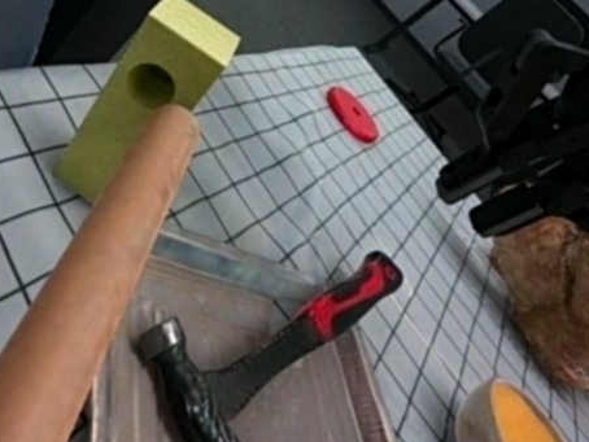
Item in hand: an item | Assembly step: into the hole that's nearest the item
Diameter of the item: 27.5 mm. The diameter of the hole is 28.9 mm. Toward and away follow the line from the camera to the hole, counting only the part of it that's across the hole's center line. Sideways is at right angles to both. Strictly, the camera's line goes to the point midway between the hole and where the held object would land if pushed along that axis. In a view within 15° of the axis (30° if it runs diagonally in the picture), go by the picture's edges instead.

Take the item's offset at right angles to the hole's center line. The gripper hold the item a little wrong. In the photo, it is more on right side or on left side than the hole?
Right side

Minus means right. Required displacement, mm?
22 mm
